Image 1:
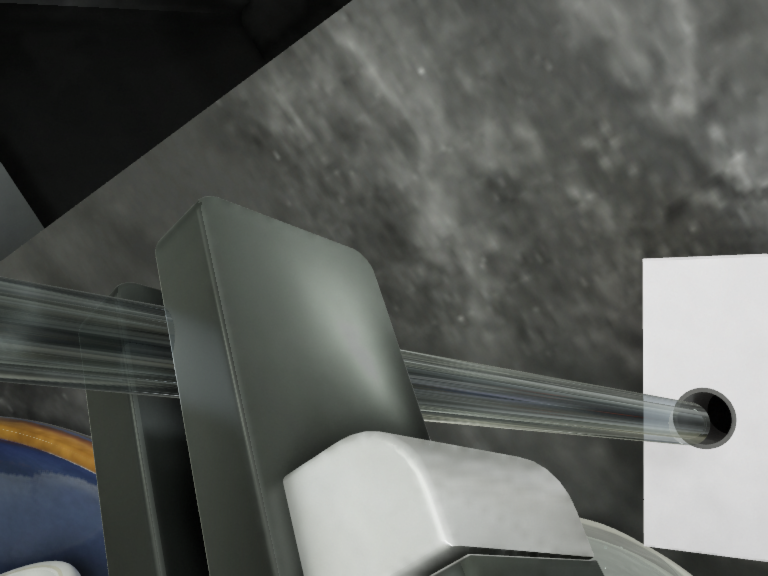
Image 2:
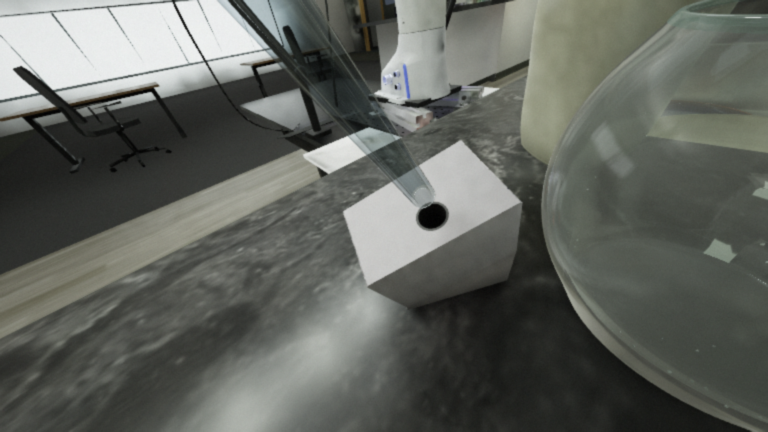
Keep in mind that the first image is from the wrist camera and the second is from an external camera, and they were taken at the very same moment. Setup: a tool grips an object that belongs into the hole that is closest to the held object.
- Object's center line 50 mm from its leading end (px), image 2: [313, 56]
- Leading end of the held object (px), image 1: [689, 423]
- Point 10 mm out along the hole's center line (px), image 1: [692, 421]
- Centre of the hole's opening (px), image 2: [431, 215]
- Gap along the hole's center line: 12 mm
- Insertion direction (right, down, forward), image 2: [0.40, 0.47, 0.79]
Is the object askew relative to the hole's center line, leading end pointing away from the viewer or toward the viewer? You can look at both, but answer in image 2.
Away
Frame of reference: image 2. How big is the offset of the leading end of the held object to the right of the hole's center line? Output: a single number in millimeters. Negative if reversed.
0
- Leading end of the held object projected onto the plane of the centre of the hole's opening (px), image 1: [704, 420]
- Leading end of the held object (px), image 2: [423, 196]
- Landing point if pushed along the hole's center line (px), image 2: [432, 215]
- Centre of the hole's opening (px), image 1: [704, 418]
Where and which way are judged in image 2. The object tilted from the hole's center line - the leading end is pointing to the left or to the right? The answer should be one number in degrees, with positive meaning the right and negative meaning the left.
+5.0
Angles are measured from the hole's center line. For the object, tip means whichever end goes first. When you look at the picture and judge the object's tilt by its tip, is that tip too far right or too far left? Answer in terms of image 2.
The tip is too far right.
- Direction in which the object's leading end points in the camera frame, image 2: [0.42, 0.28, 0.87]
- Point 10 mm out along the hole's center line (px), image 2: [424, 201]
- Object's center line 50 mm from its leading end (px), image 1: [540, 403]
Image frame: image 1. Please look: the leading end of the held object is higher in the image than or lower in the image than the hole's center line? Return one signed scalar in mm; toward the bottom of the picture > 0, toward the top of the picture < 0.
0
